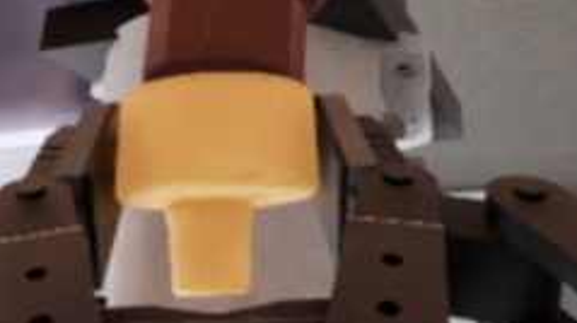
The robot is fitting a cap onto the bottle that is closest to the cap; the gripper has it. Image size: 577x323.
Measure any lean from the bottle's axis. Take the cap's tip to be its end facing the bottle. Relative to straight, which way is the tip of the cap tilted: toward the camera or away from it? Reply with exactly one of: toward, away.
toward

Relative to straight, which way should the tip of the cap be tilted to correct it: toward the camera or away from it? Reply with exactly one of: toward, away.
away

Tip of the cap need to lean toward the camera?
No

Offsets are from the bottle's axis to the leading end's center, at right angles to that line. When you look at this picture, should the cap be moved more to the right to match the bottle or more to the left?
right

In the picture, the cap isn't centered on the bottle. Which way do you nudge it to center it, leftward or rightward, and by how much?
Rightward, 1 mm

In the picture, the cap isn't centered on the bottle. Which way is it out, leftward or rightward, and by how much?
Leftward, 1 mm

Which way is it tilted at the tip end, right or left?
left

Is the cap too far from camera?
No

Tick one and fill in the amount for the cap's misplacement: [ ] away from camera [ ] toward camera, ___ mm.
Toward camera, 3 mm

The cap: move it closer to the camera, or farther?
Farther
